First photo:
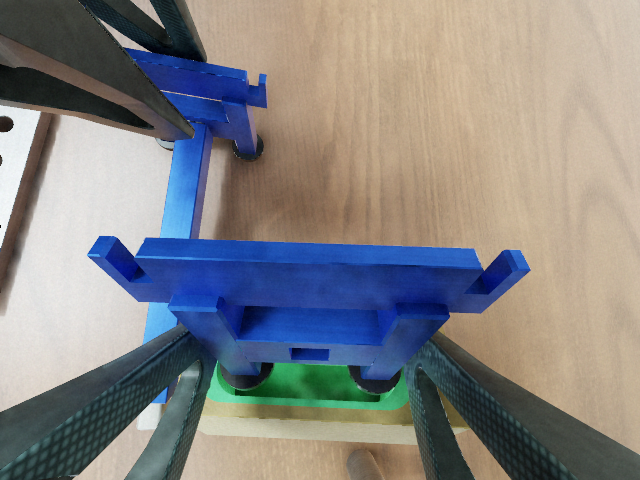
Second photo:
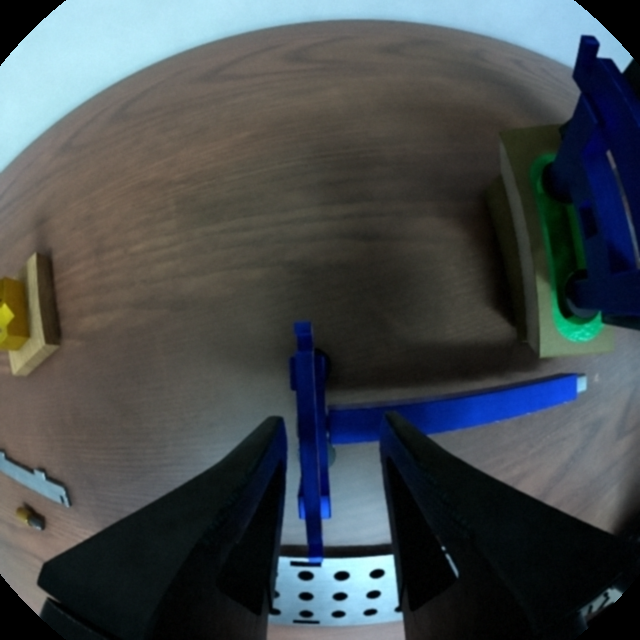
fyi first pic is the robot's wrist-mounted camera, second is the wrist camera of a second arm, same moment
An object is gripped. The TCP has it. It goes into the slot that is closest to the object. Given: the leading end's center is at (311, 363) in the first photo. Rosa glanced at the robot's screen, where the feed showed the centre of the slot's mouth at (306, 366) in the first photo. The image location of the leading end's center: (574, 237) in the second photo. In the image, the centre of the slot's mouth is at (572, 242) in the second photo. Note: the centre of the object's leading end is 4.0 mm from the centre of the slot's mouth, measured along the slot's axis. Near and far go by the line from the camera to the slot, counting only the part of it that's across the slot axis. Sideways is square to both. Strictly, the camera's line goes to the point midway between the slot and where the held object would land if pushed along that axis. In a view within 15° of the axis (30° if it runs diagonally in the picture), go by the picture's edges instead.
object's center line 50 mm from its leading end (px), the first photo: (310, 315)
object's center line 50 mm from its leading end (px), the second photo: (618, 206)
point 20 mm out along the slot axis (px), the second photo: (584, 234)
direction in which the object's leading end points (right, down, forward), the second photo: [0.53, -0.07, 0.85]
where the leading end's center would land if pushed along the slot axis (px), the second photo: (572, 238)
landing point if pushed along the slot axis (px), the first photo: (311, 366)
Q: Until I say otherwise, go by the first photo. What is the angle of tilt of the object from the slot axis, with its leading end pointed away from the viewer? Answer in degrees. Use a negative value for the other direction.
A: 3
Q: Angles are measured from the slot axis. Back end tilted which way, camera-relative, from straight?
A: Toward the camera.
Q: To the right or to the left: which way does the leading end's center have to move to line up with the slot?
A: left
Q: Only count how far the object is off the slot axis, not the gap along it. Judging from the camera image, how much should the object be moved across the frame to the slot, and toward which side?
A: 1.8 mm toward the left
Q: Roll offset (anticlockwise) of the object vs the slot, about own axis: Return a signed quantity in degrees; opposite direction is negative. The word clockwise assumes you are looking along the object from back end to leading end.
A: 1
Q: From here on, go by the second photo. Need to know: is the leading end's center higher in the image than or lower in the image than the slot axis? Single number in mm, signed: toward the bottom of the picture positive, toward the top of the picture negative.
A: -1.6
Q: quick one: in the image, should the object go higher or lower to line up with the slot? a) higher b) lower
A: b
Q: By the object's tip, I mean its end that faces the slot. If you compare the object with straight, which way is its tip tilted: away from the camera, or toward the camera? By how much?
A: Toward the camera, 3 degrees
